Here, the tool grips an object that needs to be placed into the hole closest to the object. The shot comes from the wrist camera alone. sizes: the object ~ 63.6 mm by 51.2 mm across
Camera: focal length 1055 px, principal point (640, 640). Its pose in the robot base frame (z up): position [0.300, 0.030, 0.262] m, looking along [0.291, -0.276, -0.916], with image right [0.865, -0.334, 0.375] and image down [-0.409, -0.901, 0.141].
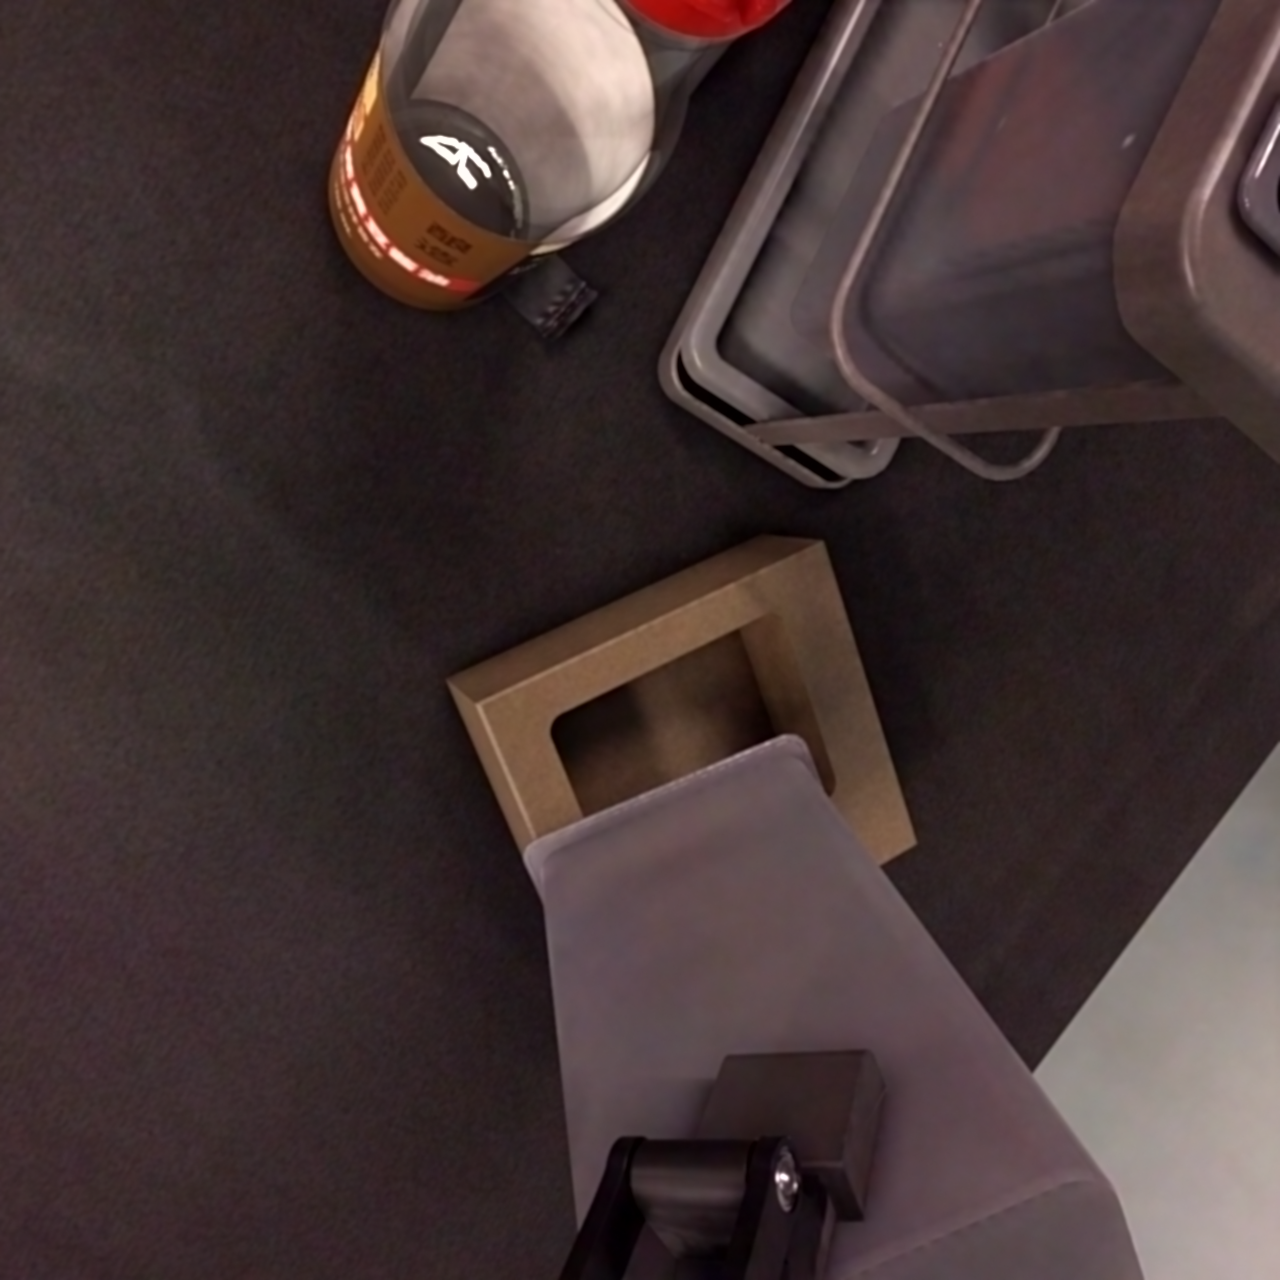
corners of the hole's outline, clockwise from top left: (544, 721), (779, 607), (840, 792), (622, 913)
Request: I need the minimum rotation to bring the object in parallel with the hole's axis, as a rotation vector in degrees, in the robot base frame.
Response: [0, 16, 0]
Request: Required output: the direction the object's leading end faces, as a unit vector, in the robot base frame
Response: [0.27, 0.01, -0.96]
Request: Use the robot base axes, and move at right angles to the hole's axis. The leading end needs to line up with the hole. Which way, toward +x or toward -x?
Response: +x
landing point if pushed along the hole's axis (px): (645, 840)
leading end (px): (700, 886)
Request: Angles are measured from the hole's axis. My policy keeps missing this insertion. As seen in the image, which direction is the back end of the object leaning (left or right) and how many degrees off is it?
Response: Left, 14 degrees
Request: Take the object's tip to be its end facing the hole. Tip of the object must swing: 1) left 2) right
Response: 1
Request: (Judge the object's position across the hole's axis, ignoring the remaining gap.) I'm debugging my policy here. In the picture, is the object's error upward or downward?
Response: Downward
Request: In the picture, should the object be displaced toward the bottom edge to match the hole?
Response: No
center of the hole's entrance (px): (701, 759)
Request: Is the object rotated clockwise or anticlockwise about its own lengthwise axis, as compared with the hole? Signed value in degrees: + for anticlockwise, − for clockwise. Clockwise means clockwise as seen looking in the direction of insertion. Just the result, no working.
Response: 2
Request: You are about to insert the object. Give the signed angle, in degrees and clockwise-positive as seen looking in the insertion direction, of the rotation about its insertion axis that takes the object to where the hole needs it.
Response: +2°
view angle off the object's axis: 30 degrees
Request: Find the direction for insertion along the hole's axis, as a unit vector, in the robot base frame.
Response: [0.00, 0.00, -1.00]
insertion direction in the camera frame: [-0.38, -0.14, 0.92]
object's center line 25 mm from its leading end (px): (725, 948)
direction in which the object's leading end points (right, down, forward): [-0.13, -0.25, 0.96]
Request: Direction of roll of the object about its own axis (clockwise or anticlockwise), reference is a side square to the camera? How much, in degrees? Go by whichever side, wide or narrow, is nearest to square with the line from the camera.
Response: 1 degree anticlockwise
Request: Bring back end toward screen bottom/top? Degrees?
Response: Toward screen top, 6°
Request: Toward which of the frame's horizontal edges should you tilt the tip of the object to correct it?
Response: Toward the bottom edge
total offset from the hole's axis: 23.9 mm
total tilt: 16 degrees
